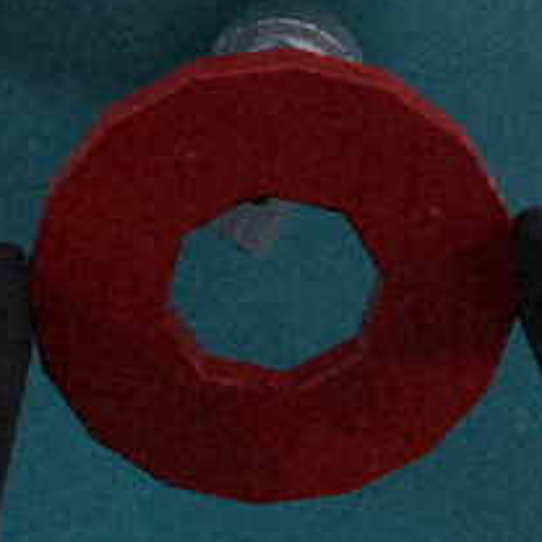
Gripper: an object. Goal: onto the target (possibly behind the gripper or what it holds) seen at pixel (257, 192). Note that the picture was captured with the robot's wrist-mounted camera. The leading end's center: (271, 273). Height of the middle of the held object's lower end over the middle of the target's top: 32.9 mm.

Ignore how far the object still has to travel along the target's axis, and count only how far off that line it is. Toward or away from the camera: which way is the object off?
Toward the camera

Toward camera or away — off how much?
3 mm toward the camera.

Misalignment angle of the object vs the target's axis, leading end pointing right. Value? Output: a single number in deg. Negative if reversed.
-7

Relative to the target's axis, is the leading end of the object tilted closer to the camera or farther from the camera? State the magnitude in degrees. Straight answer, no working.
5 degrees closer

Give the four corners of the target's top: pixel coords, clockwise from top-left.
(259, 123), (320, 160), (256, 259), (196, 223)

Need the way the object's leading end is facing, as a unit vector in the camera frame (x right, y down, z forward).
[-0.02, -0.41, 0.91]

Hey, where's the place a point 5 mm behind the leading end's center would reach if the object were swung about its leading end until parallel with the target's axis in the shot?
(267, 292)

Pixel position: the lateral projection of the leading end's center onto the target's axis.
(232, 298)

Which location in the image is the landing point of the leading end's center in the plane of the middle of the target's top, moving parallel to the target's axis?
(291, 170)

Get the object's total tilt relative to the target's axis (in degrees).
9
